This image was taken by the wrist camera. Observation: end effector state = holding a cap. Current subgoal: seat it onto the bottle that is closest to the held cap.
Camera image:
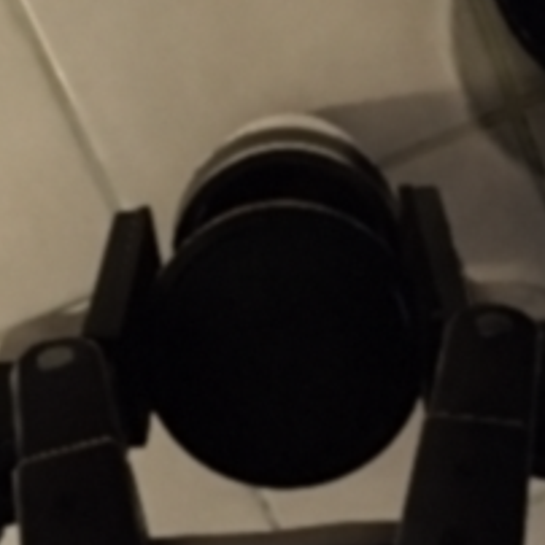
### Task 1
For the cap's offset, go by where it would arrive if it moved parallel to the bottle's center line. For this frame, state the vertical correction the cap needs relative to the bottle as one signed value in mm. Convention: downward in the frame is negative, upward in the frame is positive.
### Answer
+10 mm
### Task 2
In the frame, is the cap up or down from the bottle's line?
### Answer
It's down from the line in the frame.
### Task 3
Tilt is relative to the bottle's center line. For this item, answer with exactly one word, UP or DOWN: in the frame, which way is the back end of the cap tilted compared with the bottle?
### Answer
UP
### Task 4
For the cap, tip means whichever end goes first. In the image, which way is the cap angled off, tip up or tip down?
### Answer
Tip down
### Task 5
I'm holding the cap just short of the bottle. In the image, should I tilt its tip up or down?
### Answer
Up
